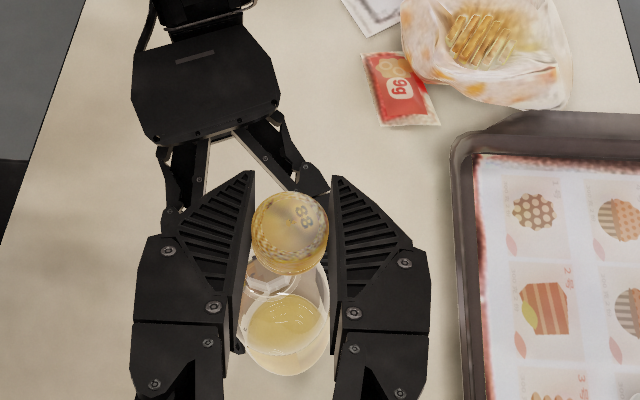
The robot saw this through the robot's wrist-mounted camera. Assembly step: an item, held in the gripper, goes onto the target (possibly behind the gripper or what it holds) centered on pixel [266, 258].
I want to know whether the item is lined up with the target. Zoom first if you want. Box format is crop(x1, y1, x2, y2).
crop(180, 170, 380, 370)
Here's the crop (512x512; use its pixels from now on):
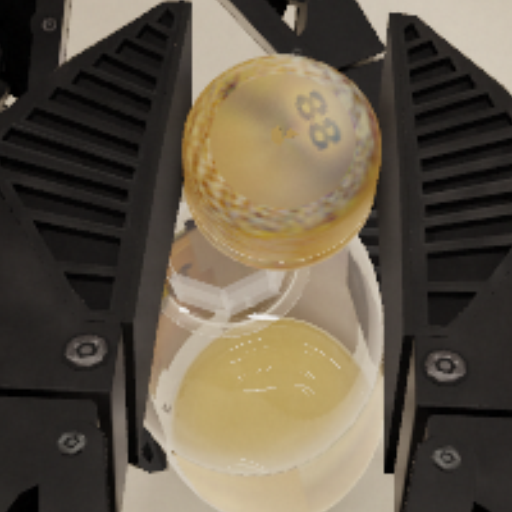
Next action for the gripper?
Tilt the item's top 5 degrees to the left, pivoting on its leading end. Move the item 12 mm to the left and 3 mm further from the camera. Then guide it straight on.
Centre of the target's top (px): (220,227)
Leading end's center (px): (280,179)
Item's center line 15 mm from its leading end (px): (282,143)
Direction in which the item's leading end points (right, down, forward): [-0.08, 0.43, 0.90]
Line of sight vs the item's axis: 21 degrees
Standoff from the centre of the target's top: 24 mm
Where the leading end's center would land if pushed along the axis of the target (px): (288,229)
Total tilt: 5 degrees
